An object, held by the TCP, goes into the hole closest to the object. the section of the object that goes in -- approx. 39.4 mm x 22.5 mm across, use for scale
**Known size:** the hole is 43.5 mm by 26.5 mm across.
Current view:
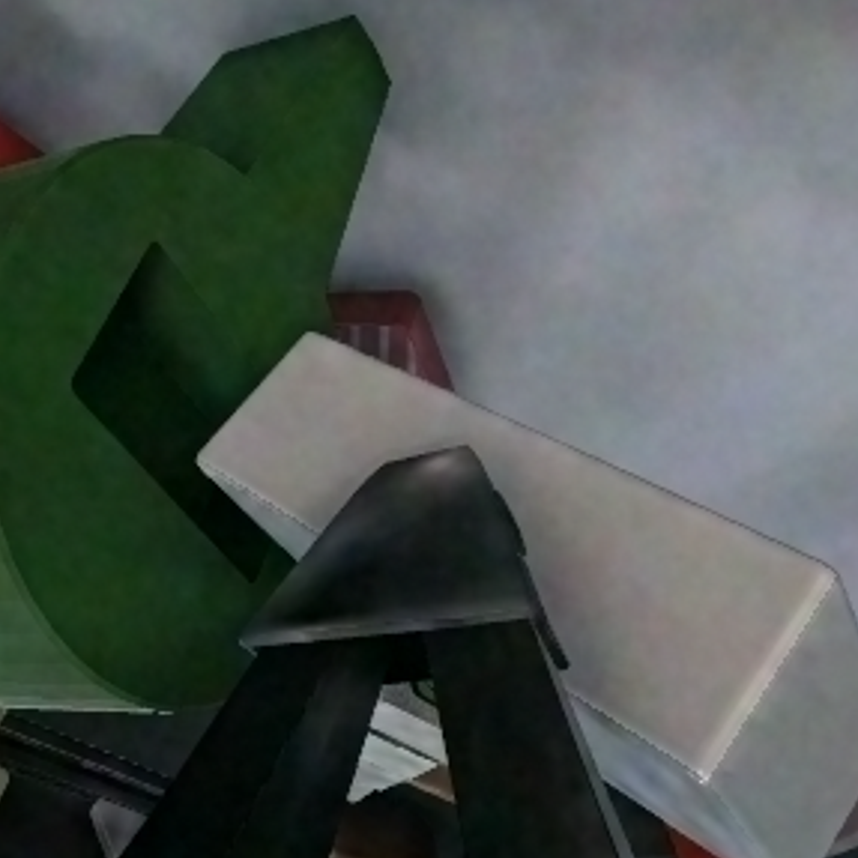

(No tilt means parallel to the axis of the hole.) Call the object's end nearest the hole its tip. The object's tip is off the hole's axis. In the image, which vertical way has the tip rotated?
Up
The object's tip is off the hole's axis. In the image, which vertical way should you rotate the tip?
Down
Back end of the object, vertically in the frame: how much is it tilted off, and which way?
23°, down
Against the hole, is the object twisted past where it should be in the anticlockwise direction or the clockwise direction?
anticlockwise
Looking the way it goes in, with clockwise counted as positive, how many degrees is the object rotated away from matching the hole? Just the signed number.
-5
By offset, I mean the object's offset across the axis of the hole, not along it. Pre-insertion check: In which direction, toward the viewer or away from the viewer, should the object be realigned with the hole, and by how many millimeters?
Toward the viewer, 8.0 mm
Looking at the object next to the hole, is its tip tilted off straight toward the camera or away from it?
Its tip is tilted off away from the camera.
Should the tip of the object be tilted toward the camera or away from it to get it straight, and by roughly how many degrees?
Toward the camera, 17°
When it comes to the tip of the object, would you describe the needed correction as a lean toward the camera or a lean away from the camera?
Toward
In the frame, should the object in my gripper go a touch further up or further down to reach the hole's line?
up
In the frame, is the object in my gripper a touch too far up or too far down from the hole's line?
down
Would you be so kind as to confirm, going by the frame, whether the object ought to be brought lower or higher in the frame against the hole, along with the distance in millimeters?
Higher, 8.7 mm
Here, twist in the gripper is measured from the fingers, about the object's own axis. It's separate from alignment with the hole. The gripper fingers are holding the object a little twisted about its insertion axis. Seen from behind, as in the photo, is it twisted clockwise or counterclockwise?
Counterclockwise
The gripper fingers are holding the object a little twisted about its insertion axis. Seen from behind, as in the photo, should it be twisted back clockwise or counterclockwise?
Clockwise
